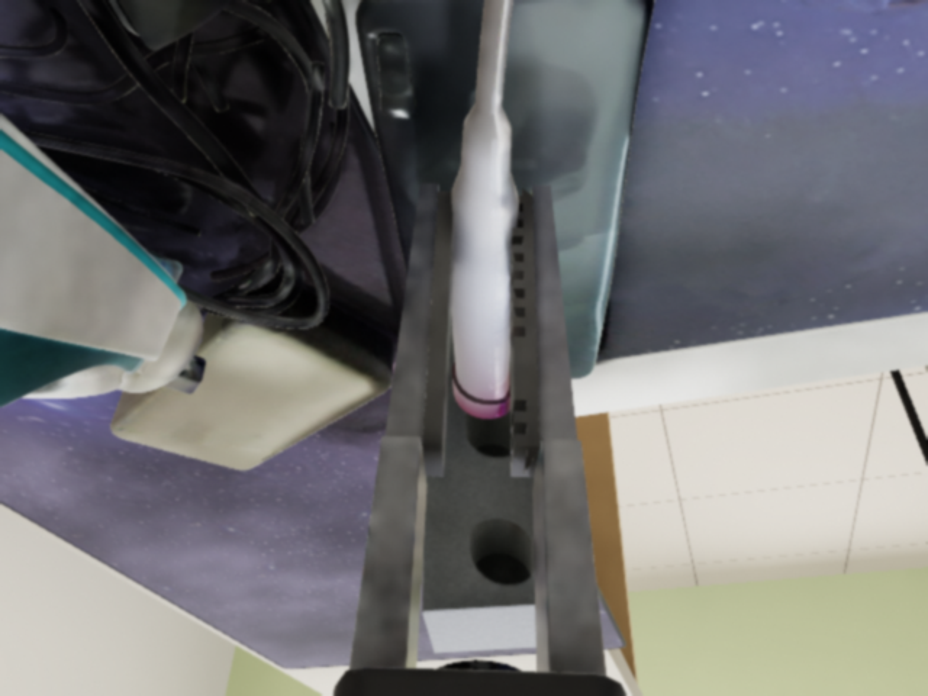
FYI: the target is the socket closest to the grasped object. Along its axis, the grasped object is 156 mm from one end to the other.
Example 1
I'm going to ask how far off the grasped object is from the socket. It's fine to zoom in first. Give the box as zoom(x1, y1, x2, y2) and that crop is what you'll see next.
zoom(360, 210, 640, 490)
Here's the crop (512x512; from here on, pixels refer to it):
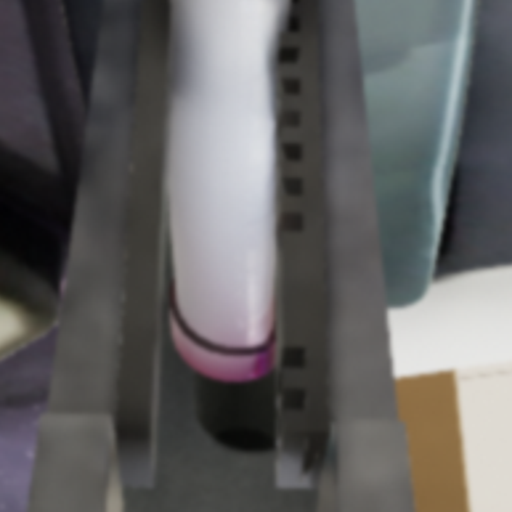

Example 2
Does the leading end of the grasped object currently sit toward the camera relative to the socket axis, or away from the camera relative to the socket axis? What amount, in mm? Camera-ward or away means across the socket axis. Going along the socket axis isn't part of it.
Toward, 1.4 mm

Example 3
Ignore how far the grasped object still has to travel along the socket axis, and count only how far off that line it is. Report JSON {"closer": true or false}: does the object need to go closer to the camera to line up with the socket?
{"closer": false}

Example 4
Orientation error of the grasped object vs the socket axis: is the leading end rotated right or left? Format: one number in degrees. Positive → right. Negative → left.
-4

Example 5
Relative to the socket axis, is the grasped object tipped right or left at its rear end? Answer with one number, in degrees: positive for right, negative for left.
4
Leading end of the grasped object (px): [224, 336]
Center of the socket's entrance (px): [244, 402]
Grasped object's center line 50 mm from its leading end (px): [234, 66]
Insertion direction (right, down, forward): [0.06, 0.62, 0.78]
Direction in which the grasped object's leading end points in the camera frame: [0.00, 0.63, 0.77]
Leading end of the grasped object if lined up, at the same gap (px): [240, 327]
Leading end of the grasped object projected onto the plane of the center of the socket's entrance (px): [230, 411]
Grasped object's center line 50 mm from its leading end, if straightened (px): [205, 72]
